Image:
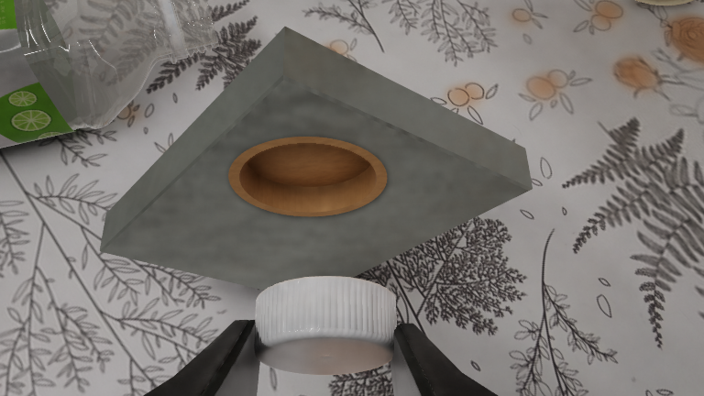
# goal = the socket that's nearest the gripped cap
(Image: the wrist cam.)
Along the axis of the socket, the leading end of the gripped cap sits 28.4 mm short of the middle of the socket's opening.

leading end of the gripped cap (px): [326, 303]
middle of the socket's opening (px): [308, 180]
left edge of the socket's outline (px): [239, 180]
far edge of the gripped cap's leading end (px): [325, 325]
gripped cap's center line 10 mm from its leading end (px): [326, 344]
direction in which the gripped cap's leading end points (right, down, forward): [-0.02, -0.87, 0.50]
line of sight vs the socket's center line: 60°
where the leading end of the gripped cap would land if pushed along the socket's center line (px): [325, 197]
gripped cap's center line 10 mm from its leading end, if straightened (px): [326, 344]
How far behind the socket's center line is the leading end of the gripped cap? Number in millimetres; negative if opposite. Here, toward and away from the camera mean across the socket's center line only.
8
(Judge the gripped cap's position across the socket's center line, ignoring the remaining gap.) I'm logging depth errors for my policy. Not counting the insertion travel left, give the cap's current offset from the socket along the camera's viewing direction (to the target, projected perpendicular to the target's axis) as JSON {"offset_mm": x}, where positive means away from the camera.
{"offset_mm": 8}
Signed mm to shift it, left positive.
4 mm
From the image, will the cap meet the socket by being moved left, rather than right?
Yes
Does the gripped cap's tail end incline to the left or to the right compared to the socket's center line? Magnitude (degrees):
0°
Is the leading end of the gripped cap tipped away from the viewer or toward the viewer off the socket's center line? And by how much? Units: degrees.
away, 1°
